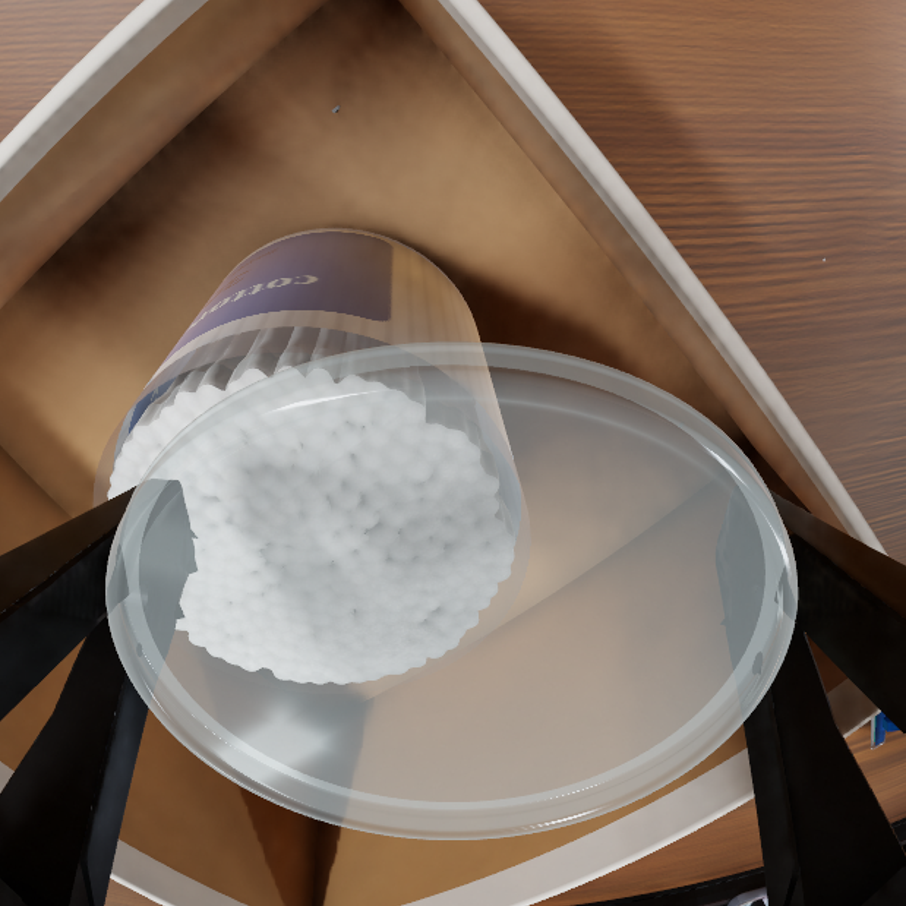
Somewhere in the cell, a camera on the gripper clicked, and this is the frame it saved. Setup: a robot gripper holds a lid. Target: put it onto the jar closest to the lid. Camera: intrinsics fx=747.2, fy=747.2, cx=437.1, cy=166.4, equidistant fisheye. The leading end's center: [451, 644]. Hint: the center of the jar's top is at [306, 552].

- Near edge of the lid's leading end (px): [490, 341]
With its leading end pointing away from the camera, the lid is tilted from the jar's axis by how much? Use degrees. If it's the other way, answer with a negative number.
-1
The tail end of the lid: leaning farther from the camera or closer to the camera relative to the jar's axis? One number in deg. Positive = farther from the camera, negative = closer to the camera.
1
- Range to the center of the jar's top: 13.2 cm
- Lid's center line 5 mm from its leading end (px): [450, 674]
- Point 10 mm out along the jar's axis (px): [300, 590]
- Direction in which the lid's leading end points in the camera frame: [0.02, -0.17, 0.98]
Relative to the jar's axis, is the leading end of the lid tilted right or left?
Right
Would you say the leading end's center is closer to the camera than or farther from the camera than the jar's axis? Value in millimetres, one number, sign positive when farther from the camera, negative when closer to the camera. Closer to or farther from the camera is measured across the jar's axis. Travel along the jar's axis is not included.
-16.4
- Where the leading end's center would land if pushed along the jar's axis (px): [436, 482]
